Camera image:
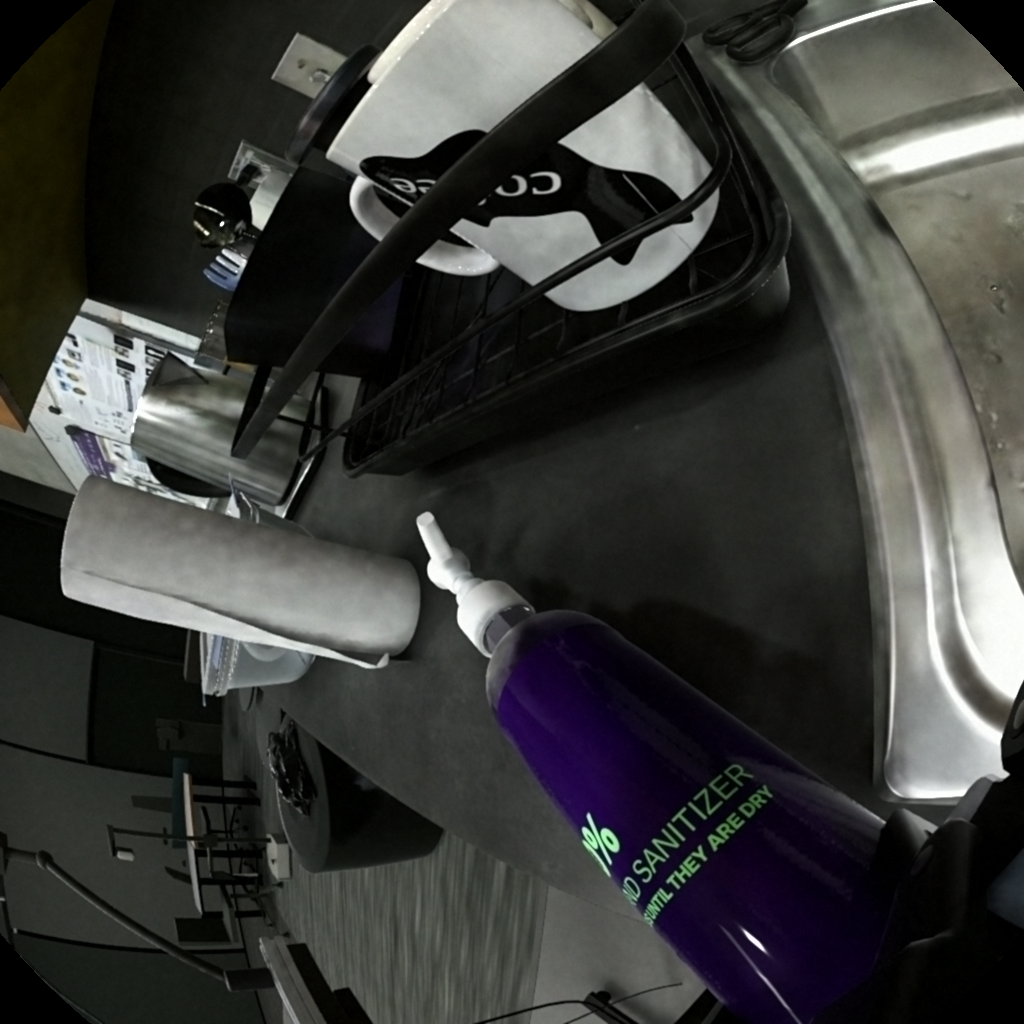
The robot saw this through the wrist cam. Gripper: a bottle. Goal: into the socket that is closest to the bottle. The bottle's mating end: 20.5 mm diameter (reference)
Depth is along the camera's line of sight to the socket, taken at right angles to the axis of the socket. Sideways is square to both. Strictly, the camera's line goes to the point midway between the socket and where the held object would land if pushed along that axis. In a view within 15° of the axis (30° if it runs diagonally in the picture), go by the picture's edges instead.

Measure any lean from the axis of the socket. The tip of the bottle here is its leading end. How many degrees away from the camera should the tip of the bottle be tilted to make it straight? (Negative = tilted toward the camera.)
-11°

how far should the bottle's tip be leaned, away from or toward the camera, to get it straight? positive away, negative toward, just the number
-11°

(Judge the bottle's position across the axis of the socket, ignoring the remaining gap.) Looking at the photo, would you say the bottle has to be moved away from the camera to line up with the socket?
Yes

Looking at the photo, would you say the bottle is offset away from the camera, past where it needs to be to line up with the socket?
No

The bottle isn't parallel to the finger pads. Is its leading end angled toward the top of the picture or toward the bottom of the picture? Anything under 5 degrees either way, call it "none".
none

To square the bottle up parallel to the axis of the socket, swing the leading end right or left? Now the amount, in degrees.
left, 1 degree

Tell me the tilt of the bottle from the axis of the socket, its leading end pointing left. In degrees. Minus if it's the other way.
-1

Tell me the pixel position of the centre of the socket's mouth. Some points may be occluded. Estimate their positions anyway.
(508, 631)

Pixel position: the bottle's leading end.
(512, 631)

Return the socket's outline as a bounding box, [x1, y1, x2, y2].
[482, 606, 533, 655]

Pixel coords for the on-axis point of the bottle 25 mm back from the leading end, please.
(544, 666)

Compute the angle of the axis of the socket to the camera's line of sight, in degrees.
50 degrees

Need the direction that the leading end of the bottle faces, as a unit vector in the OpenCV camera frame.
[-0.43, -0.25, 0.87]

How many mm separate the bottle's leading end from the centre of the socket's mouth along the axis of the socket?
6 mm

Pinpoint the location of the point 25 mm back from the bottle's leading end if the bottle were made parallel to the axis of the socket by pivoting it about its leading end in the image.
(552, 671)

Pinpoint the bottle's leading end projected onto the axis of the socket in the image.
(517, 640)

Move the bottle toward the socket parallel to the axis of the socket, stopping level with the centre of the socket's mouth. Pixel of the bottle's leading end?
(503, 623)
